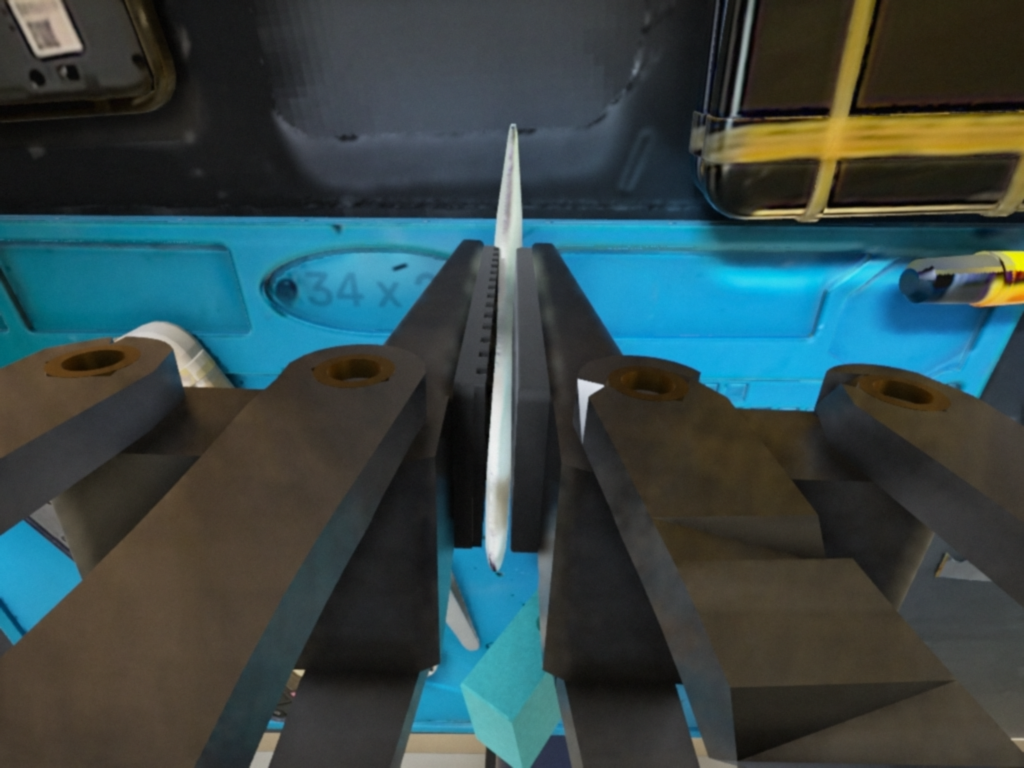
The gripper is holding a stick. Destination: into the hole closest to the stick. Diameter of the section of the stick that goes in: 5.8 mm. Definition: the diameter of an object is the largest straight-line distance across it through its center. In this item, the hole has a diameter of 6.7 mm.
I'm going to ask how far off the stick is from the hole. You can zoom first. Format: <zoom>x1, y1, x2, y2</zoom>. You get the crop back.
<zoom>420, 470, 610, 660</zoom>
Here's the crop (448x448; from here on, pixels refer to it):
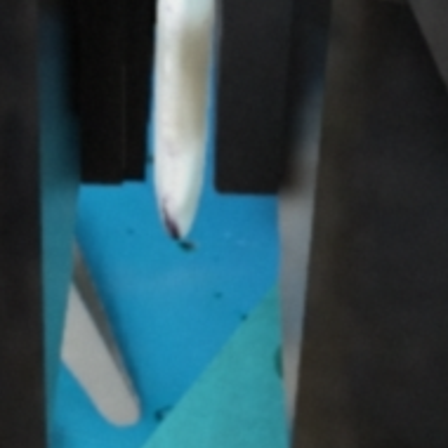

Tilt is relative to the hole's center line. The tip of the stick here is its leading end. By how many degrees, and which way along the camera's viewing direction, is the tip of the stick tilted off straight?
3.9° away from the camera

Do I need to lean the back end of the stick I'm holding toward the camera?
No.

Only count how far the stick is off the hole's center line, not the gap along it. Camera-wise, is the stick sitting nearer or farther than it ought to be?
farther

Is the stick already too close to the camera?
No

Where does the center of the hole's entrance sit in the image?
(301, 360)

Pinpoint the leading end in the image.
(176, 234)

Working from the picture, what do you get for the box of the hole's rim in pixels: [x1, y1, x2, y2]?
[273, 335, 329, 385]

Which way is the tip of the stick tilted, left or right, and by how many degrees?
Left, 9.2 degrees

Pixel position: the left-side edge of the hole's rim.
(273, 365)

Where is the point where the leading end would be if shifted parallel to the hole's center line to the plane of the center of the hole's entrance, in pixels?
(185, 277)

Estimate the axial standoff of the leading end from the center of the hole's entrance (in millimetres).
8.2

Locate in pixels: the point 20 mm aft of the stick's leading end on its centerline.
(181, 124)

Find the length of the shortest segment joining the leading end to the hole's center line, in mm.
19.2
